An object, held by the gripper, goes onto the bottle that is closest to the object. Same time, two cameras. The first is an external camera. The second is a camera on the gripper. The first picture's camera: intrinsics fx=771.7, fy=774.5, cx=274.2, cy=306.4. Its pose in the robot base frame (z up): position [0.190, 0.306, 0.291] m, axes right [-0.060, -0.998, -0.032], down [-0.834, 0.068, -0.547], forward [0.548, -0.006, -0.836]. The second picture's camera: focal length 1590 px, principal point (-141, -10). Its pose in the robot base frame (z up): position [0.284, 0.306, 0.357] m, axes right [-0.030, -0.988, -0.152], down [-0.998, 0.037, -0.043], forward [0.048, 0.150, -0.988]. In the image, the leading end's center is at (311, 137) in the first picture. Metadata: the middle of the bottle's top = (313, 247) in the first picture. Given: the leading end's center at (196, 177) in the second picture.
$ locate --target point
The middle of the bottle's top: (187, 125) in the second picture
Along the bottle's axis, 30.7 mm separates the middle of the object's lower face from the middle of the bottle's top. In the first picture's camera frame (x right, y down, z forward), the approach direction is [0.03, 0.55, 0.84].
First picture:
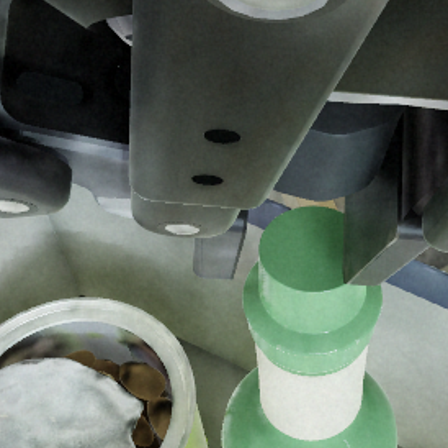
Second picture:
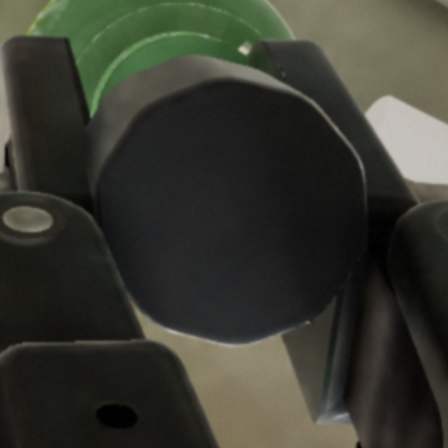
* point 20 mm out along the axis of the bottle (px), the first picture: (314, 170)
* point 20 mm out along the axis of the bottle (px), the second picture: (197, 134)
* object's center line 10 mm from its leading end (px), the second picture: (218, 203)
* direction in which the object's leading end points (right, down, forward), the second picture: [0.02, -0.10, 0.99]
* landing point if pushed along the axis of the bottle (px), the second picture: (180, 157)
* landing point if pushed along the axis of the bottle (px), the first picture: (310, 262)
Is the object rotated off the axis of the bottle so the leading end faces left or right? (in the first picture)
left
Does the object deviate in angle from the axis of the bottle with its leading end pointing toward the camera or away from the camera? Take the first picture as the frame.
away
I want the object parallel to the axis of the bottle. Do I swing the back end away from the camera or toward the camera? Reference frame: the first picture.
away
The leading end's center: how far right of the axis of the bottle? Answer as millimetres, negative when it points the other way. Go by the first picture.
-0.5
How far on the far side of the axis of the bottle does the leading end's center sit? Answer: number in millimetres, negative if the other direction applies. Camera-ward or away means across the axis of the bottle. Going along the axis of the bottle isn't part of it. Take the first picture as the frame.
-3.5
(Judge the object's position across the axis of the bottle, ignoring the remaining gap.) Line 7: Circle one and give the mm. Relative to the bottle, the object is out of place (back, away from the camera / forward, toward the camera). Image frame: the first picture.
Forward, toward the camera, 3.5 mm
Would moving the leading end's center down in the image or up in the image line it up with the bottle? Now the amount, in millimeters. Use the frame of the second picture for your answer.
3.4 mm up
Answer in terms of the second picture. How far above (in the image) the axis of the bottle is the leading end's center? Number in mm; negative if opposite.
-3.4
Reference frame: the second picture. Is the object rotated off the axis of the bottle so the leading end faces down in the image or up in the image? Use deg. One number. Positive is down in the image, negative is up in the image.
-8
